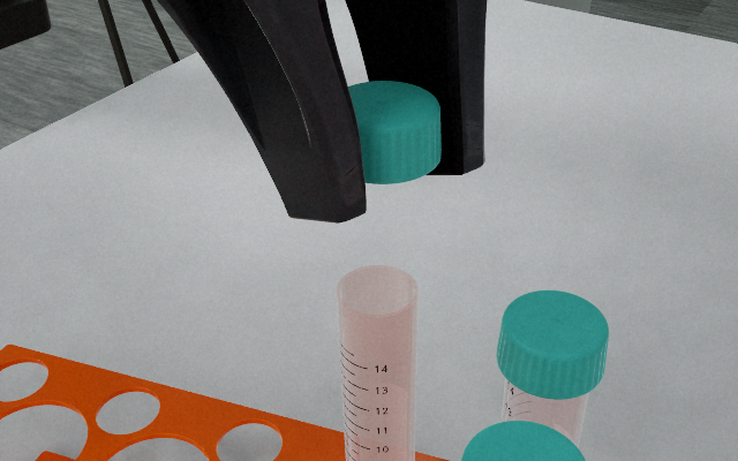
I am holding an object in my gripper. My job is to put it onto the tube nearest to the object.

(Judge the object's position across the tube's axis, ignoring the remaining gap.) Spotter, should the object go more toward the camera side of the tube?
Yes
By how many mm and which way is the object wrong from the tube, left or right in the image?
1.1 mm right
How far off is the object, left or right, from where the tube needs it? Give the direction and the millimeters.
1.1 mm right
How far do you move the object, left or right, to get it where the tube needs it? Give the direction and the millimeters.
1.1 mm left
